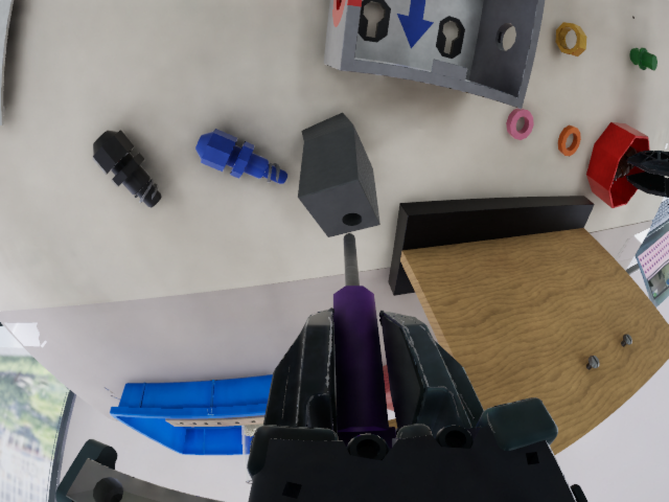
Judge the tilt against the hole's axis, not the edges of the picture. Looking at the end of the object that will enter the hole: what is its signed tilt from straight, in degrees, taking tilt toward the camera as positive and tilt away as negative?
-18°
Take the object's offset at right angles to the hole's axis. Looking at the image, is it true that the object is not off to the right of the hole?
Yes
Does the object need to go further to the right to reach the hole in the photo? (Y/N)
Y
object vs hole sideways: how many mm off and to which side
2.0 mm, left
